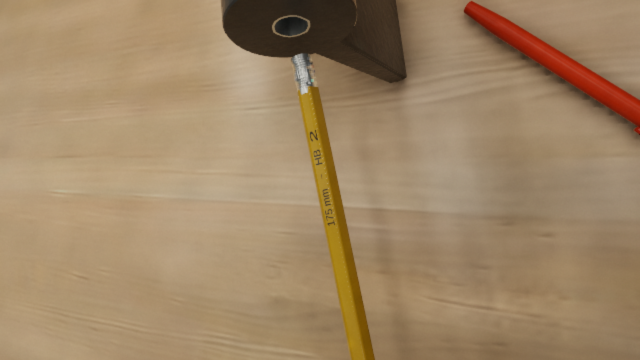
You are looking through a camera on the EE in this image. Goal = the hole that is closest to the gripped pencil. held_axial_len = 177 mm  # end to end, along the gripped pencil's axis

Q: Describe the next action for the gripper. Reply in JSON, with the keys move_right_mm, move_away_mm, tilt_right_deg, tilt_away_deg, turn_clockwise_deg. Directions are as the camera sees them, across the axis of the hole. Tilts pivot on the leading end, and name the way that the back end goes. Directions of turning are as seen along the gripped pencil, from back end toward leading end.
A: {"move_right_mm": -2.2, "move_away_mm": -5.4, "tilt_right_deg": -5, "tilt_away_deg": 0, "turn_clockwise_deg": 0}
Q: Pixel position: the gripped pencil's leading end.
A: (301, 58)
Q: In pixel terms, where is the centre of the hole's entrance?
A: (291, 26)
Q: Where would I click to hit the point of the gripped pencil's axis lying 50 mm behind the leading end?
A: (329, 196)
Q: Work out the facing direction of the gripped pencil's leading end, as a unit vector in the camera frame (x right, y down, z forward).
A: [-0.20, -0.97, 0.13]
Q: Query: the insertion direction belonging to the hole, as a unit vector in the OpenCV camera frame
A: [-0.11, -0.99, 0.12]
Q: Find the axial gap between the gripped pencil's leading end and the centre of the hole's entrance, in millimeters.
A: 9.2 mm
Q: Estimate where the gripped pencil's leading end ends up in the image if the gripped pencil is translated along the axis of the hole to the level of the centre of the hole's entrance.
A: (298, 34)
